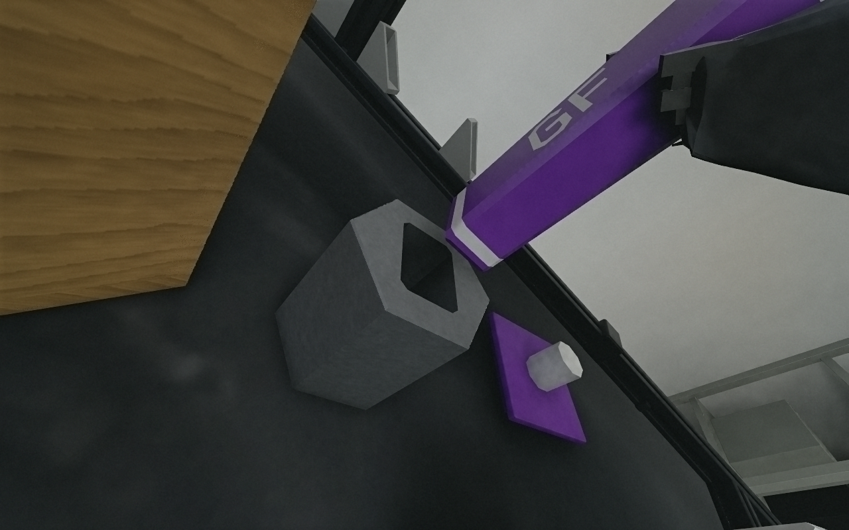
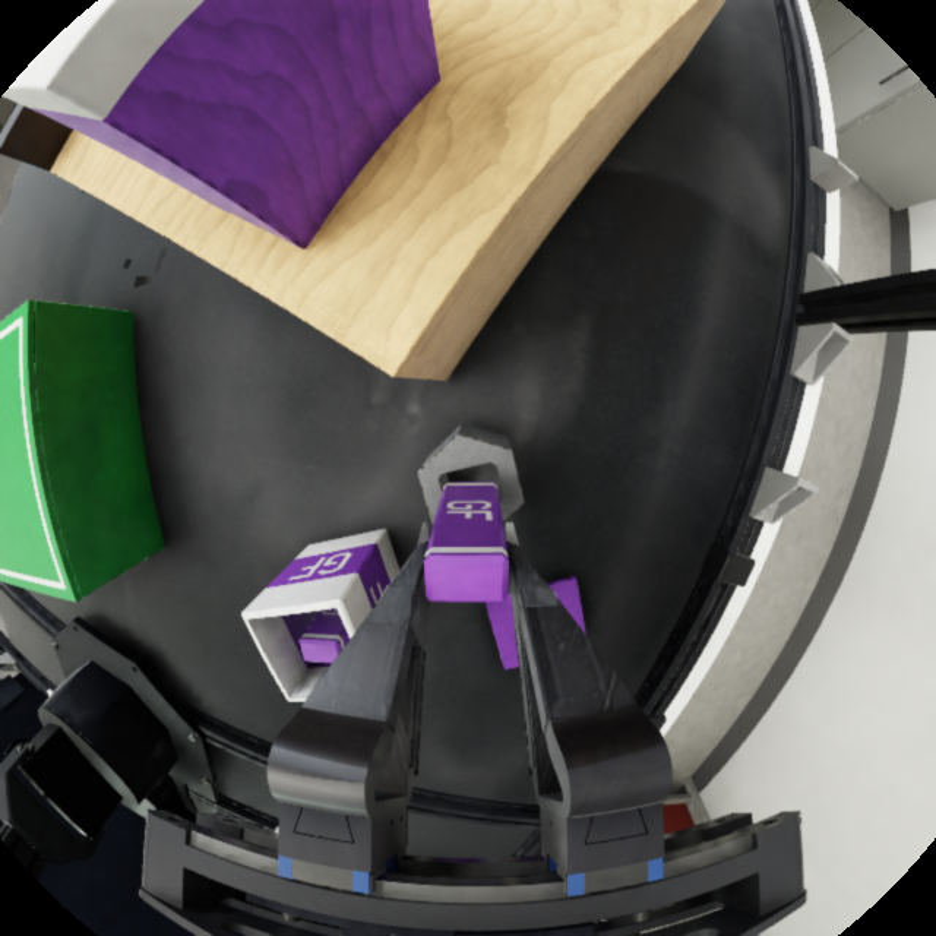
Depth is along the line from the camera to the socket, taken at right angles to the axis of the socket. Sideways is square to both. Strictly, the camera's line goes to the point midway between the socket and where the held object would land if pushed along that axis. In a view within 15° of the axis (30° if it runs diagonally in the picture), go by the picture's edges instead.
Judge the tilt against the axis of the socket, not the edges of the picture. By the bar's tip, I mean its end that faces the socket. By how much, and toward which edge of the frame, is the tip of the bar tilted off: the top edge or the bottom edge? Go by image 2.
3° toward the top edge

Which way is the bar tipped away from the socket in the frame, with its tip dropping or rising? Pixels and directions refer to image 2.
rising

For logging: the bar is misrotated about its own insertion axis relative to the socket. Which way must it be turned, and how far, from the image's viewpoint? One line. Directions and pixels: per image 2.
counterclockwise 13 degrees
